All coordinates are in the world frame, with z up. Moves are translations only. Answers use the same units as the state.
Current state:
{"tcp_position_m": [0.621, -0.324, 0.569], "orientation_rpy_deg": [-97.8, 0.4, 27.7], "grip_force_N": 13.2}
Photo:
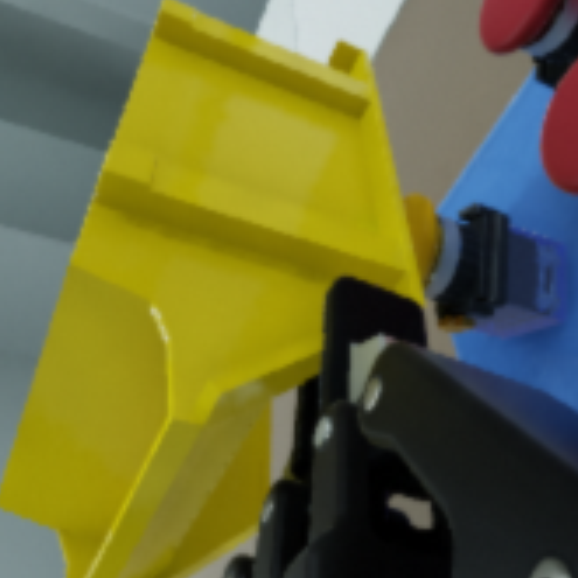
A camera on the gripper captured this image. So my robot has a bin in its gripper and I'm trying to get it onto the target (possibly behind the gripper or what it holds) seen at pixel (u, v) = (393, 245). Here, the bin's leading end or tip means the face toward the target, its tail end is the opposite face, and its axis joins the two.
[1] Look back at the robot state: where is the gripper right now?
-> [0.621, -0.324, 0.569]

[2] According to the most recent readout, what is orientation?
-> [-97.8, 0.4, 27.7]
